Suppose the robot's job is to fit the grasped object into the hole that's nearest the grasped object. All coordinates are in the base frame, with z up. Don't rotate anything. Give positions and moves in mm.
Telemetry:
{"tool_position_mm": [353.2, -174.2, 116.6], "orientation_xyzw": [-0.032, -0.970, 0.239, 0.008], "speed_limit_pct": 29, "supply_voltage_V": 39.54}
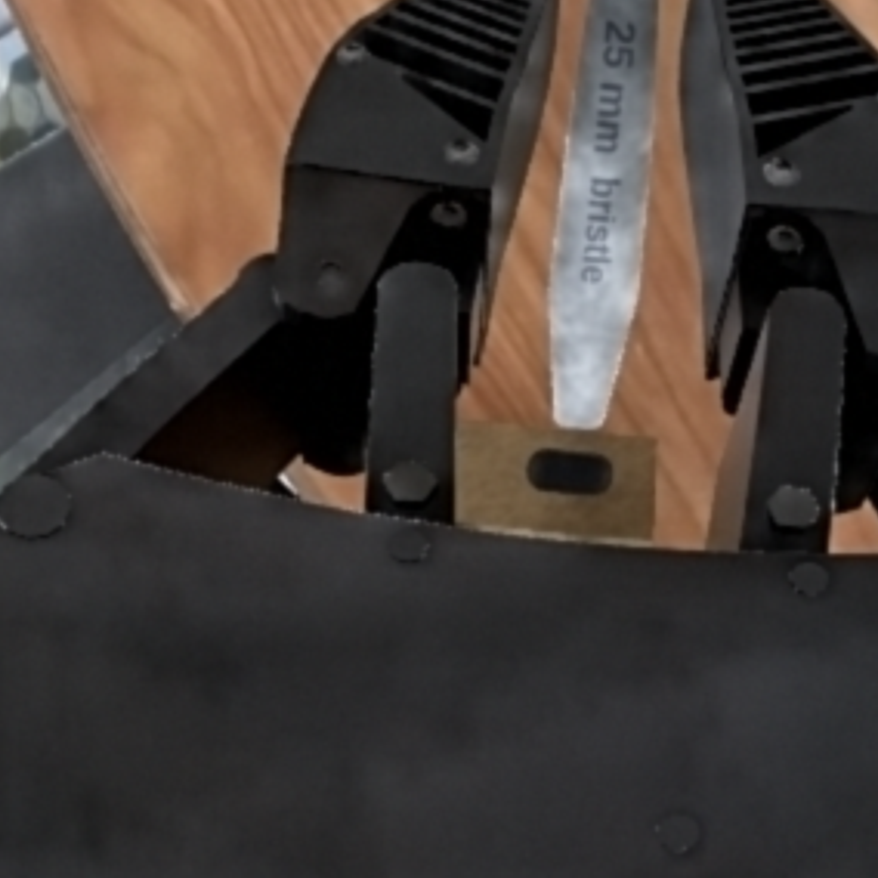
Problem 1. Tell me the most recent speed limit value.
29%
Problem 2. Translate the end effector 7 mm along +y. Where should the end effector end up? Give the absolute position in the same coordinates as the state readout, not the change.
[353.2, -167.2, 116.6]
